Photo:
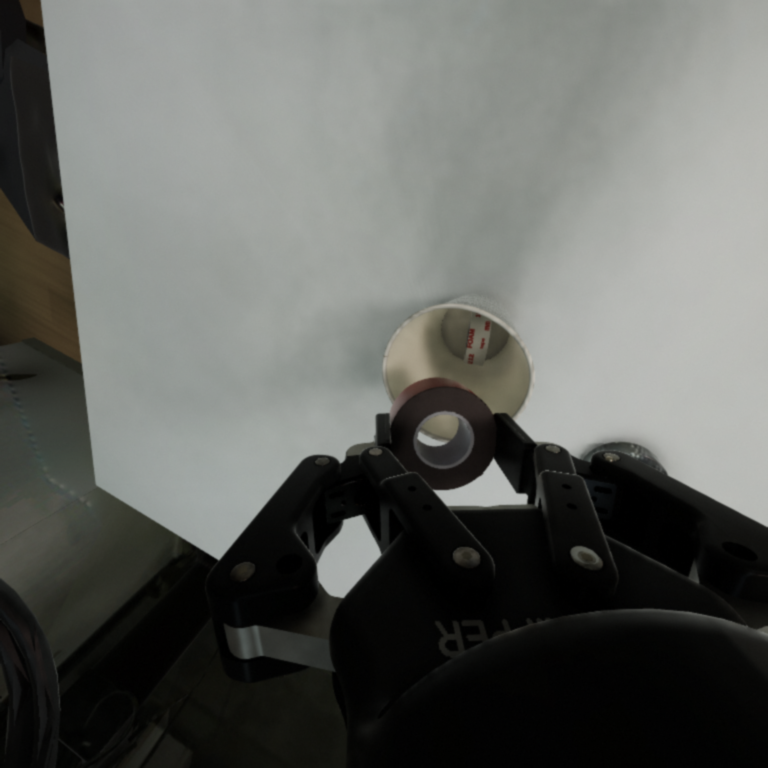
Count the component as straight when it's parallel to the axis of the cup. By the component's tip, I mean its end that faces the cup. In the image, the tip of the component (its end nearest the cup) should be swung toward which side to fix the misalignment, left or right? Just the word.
right
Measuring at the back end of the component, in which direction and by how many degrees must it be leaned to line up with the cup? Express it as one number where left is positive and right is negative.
+15°
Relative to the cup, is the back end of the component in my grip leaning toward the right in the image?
Yes
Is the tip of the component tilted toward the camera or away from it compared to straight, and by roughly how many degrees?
Away from the camera, 17°
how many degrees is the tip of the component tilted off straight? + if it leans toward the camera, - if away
-17°
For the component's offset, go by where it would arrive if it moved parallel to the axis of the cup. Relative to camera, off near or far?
Far
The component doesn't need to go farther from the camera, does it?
No, it doesn't.
